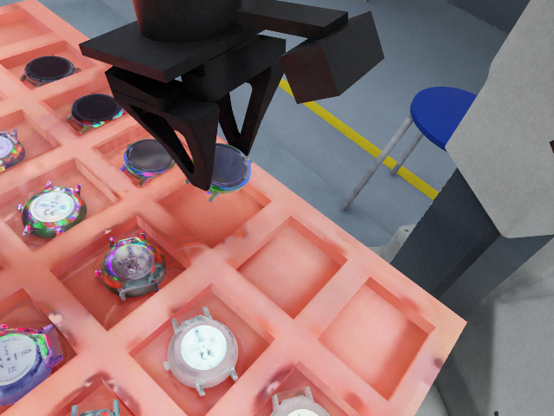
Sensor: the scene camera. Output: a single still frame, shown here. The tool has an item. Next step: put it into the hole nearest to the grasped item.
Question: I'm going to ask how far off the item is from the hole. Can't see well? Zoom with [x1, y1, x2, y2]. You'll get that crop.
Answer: [120, 90, 330, 300]
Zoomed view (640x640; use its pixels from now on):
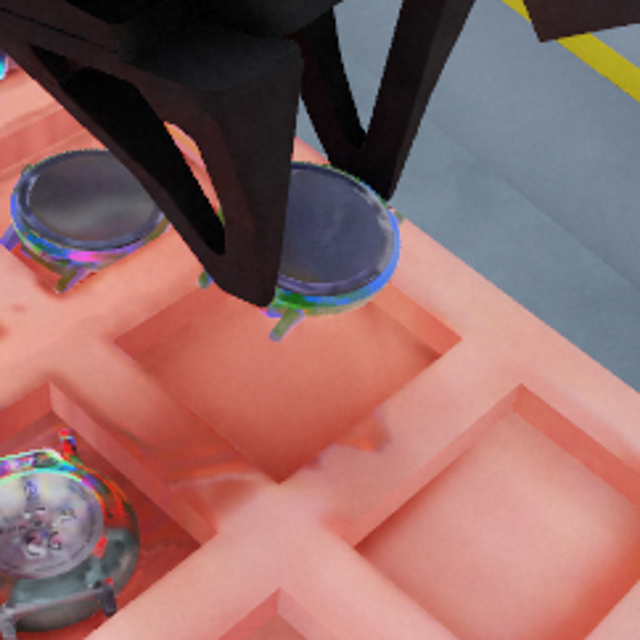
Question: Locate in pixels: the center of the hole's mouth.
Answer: [293, 340]
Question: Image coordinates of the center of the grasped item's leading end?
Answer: [303, 256]
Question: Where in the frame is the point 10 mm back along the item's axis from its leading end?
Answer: [310, 229]
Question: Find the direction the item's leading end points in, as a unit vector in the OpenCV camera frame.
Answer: [-0.27, 0.55, 0.79]
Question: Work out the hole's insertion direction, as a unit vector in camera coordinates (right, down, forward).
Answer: [-0.18, 0.63, 0.75]
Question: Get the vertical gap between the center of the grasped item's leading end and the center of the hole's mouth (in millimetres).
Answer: 31.8
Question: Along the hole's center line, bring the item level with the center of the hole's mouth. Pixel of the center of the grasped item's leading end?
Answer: [294, 342]
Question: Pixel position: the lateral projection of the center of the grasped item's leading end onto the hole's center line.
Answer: [302, 253]
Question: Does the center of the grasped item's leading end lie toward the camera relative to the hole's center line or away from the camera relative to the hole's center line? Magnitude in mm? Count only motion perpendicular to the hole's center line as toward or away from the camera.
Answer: 0.8 mm toward
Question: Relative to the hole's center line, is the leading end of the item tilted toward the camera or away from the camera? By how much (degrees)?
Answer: 5° away
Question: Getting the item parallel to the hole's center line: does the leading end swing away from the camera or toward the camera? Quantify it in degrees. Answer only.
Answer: 5° toward
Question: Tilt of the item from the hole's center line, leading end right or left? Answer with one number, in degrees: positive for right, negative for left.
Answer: -5
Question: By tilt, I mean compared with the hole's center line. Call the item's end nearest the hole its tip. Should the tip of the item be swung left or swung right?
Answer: It should be swung right.
